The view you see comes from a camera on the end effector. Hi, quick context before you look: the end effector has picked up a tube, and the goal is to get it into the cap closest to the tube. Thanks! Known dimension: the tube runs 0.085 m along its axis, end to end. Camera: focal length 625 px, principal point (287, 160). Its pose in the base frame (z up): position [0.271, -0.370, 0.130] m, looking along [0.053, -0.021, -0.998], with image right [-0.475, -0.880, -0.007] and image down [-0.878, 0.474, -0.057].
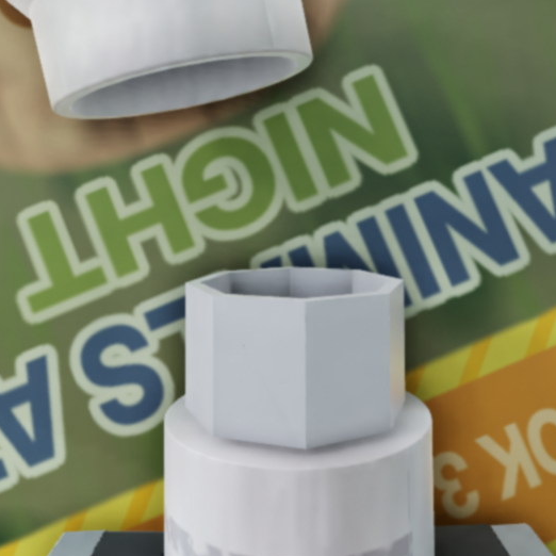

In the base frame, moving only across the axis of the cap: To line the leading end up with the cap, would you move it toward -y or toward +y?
+y
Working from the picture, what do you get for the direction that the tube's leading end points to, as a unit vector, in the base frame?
[0.88, -0.47, 0.02]
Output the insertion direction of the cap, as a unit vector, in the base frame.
[0.96, -0.27, 0.03]
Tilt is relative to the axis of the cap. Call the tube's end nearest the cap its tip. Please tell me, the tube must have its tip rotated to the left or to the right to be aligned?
To the left.
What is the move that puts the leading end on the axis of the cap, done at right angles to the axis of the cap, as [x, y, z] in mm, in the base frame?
[1.9, 6.9, -0.3]
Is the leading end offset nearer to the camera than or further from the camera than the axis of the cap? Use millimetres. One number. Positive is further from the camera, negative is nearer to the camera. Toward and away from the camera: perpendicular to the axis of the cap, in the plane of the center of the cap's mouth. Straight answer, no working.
-0.9
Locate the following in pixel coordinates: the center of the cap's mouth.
(187, 89)
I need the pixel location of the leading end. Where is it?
(295, 280)
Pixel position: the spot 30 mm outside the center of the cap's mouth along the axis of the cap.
(245, 353)
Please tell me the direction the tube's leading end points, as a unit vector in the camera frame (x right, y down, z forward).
[-0.01, -1.00, 0.04]
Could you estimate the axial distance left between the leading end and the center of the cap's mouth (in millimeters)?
23.3 mm
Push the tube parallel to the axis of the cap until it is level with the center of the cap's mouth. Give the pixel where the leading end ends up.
(249, 74)
